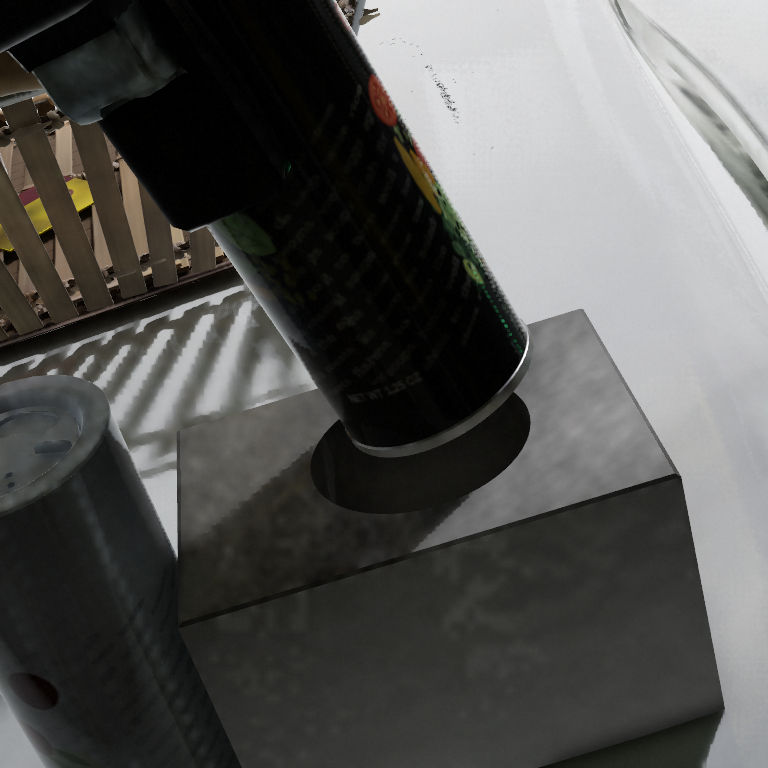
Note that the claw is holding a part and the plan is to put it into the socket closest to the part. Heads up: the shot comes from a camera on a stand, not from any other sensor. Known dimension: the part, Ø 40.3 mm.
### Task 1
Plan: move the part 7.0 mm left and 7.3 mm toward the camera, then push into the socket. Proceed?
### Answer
Not yet. Tilt the part's back end 14° right, pivoting on its leading end. Then make that move, and slide it straight in.
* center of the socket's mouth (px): [419, 441]
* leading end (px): [440, 386]
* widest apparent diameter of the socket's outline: 227 px
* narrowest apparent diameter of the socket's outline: 125 px
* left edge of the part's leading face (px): [350, 435]
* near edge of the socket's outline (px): [436, 506]
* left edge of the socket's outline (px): [310, 473]
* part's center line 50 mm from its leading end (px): [307, 176]
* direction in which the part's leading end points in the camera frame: [0.49, 0.74, 0.46]
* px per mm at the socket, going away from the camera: 2.9
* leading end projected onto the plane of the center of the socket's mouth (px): [447, 411]
